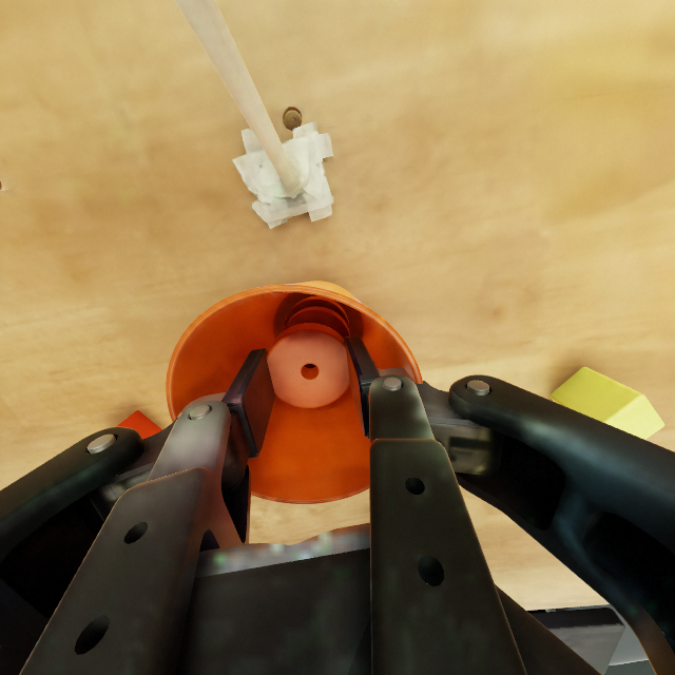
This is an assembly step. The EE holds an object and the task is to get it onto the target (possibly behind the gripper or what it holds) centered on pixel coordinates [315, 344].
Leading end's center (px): [310, 361]
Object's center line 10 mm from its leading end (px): [309, 372]
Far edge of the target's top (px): [308, 374]
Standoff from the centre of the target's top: 0.020 m
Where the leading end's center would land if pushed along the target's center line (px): [314, 344]
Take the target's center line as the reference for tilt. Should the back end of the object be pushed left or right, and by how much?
Left, 6°
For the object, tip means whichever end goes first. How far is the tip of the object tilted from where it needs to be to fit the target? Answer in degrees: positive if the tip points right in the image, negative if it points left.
-6°
